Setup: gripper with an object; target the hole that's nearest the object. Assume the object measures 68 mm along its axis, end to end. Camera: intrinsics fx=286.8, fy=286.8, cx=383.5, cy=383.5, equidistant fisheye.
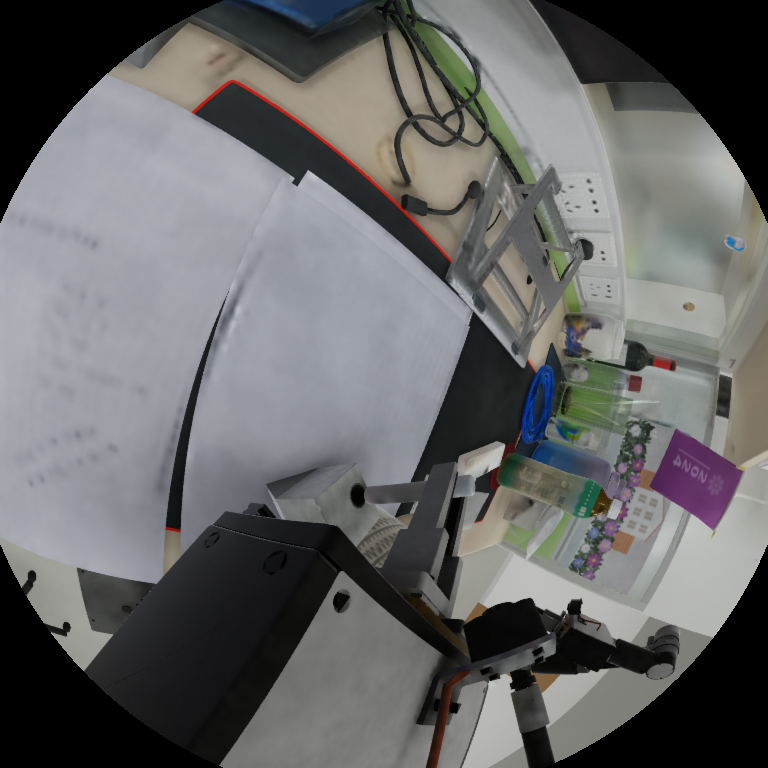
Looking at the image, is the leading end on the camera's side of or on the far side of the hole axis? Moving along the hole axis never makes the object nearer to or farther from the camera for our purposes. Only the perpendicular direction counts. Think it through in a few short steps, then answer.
Leading end at (368, 495), hole at (358, 495)
Gap along the axis ≈ 5.3 mm
Pushed straight in, it lands at (362, 496)
Its miss has a component of 3.7 px away from the camera
Scale that way ≈ 0.97 px/mm
Offset = 3.7 / 0.97 = 3.8 mm
Answer: Far side
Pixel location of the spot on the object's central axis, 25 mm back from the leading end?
(403, 492)
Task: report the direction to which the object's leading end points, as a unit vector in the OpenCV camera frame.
[-0.84, 0.26, 0.47]
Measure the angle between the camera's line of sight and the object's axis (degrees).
55
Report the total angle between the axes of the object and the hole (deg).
1
